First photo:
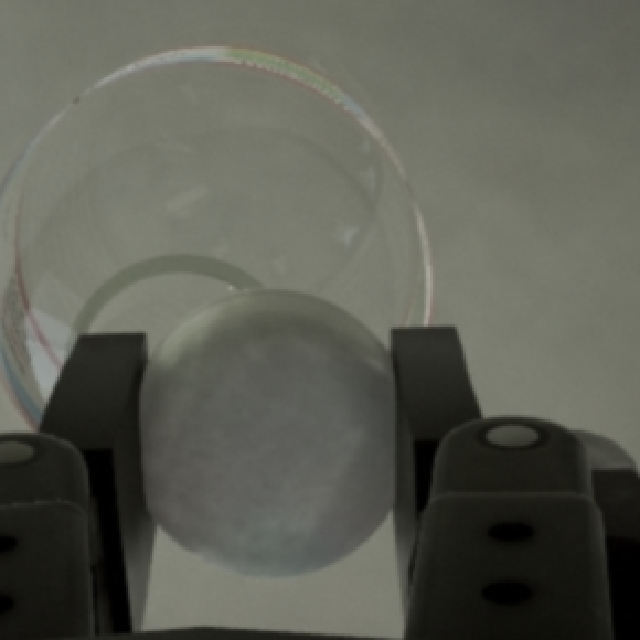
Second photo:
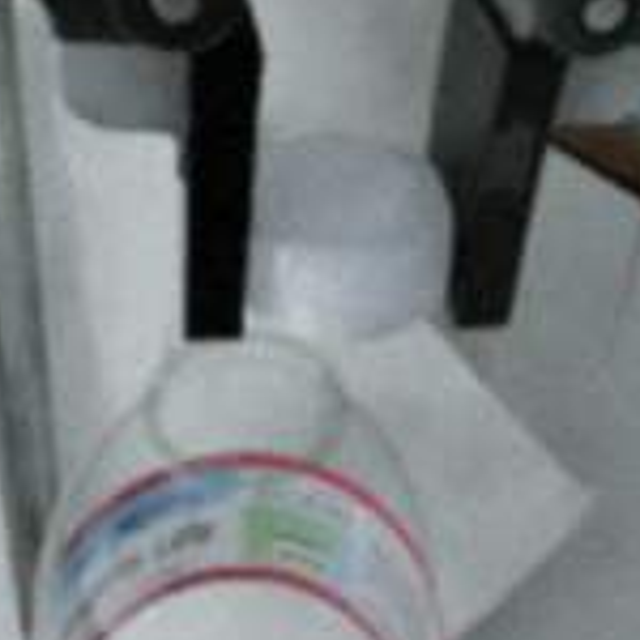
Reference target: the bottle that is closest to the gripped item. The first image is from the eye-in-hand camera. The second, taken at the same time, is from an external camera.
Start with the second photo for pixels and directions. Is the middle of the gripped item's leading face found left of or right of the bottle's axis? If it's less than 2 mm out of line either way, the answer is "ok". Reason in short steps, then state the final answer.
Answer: Leading end at [336, 264], bottle at [249, 341]
Gap along the axis ≈ 11.8 mm
Pushed straight on, it lands at [330, 335]
Its miss has a component of 80.5 px right
Scale that way ≈ 7.65 px/mm
Offset = 80.5 / 7.65 = 10.5 mm
Answer: right
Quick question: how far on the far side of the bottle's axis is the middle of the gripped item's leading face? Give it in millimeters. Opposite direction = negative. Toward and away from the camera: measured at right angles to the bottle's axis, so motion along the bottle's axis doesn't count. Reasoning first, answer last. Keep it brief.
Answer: The second photo: leading end at [336, 264], bottle at [249, 341]
The first photo: leading end at [271, 419], bottle at [177, 395]
Let g be the gap along the axis, d the offset away from the second photo's camera, and s the offset to the right in the second photo
s ≈ 10.5 mm
In the second photo it looks 9.5 mm out along the axis: 0.73 g + 0.68 d - 0.04 s = 9.5
In the first photo it looks -0.3 mm out along the axis: 0.26 g - 0.95 d - 0.15 s = -0.3
Solving: g = 11.8 mm, d = 1.9 mm
Answer: +1.9
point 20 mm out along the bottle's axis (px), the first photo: [163, 446]
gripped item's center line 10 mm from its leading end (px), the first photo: [269, 448]
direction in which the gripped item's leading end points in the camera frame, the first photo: [0.00, -0.28, 0.96]
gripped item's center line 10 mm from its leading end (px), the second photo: [342, 200]
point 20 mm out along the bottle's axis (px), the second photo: [253, 215]
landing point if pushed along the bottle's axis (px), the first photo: [273, 391]
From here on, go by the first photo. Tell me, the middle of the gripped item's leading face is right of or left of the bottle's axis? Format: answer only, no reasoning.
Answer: right
